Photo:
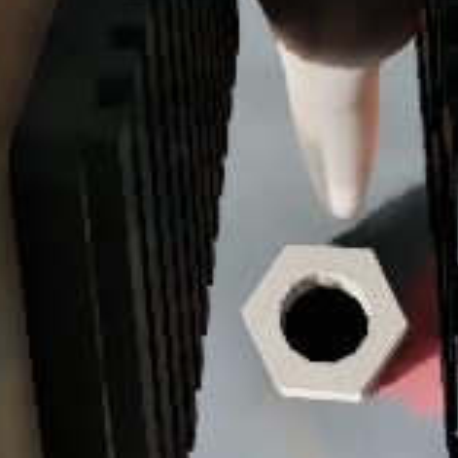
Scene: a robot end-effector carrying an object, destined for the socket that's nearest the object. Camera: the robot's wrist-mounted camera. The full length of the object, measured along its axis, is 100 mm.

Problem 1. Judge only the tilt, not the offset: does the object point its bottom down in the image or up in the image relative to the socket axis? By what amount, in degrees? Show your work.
Bottom at [342, 198]
50 mm back along its center line: [335, 102]
If it were straight, that would be at [340, 99]
The difference has a component of 2.8 px down in the image
At about 14.52 px/mm, that's 2.8 / 14.52 = 0.2 mm
Its rear end leans asin(0.2 / 50) = 0° that way
Final answer: 0°
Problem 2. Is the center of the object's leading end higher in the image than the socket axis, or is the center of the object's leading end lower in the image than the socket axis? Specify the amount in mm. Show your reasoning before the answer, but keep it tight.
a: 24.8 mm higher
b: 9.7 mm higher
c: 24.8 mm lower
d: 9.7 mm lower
Bottom at [342, 198], socket at [324, 317]
Gap along the axis ≈ 18.2 mm
Pushed straight in, it lands at [343, 222]
Its miss has a component of 95.0 px up in the image
Scale that way ≈ 9.8 px/mm
Offset = 95.0 / 9.8 = 9.7 mm
Final answer: b
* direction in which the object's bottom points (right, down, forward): [0.02, 0.09, 1.00]
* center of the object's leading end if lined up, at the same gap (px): [322, 302]
